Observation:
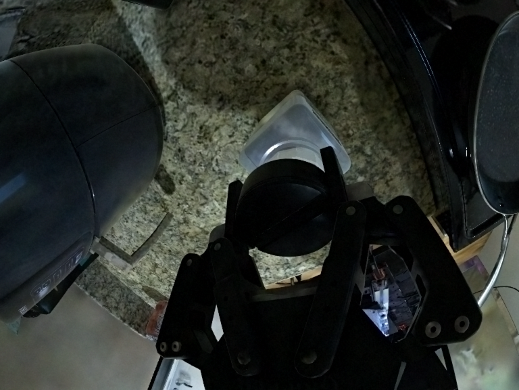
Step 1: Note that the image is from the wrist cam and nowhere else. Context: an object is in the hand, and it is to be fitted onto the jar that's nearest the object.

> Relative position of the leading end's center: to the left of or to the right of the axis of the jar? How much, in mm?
left, 3.9 mm

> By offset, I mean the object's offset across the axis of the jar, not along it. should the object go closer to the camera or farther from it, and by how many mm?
farther from the camera, 4.7 mm

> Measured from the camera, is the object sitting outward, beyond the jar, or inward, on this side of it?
Inward

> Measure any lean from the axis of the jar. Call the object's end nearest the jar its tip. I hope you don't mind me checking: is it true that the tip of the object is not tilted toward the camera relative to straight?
No

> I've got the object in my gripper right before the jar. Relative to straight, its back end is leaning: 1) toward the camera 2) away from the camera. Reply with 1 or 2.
2

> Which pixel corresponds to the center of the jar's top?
[295, 191]

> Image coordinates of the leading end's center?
[288, 199]

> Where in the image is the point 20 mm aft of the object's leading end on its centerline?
[287, 225]

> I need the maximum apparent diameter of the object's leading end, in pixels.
94 px

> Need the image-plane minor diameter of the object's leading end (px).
74 px

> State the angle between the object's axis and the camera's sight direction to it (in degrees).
39 degrees

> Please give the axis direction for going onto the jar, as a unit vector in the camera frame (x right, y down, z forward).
[0.14, -0.51, 0.85]

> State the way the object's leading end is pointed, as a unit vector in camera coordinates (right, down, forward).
[0.10, -0.61, 0.78]

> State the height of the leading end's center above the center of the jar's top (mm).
17.5 mm

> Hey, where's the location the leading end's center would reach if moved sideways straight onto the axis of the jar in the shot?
[294, 206]

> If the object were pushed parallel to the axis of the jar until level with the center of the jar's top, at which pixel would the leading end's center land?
[289, 184]

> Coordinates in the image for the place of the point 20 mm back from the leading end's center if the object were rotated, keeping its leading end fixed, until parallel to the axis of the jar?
[286, 221]
